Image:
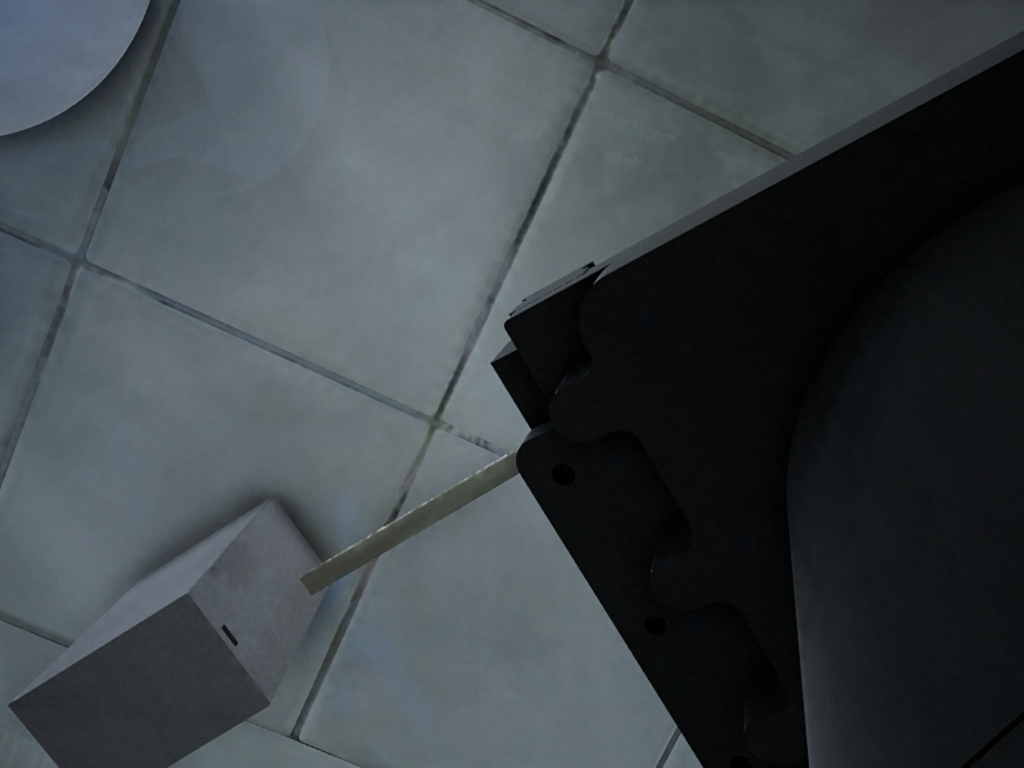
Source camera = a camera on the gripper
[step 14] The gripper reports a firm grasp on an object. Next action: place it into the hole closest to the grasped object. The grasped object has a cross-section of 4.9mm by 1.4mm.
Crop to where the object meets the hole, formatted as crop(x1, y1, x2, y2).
crop(130, 410, 450, 730)
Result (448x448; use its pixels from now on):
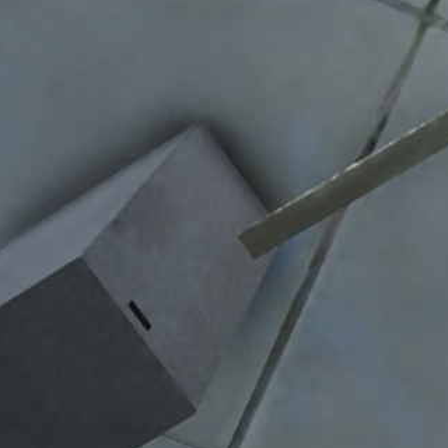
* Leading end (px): (246, 246)
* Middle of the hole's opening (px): (139, 315)
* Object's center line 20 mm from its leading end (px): (354, 182)
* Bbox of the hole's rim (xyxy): [127, 299, 151, 332]
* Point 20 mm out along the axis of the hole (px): (242, 252)
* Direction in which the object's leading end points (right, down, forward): [-0.86, 0.51, 0.05]

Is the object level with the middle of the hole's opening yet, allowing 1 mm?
No
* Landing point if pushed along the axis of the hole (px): (132, 316)
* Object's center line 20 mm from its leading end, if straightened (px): (352, 180)

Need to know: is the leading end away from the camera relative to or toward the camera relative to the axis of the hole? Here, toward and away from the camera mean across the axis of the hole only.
Toward

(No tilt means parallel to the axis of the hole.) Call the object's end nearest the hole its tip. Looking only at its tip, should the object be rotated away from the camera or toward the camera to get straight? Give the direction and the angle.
Away from the camera, 2°

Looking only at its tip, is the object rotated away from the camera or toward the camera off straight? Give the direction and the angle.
Toward the camera, 2°
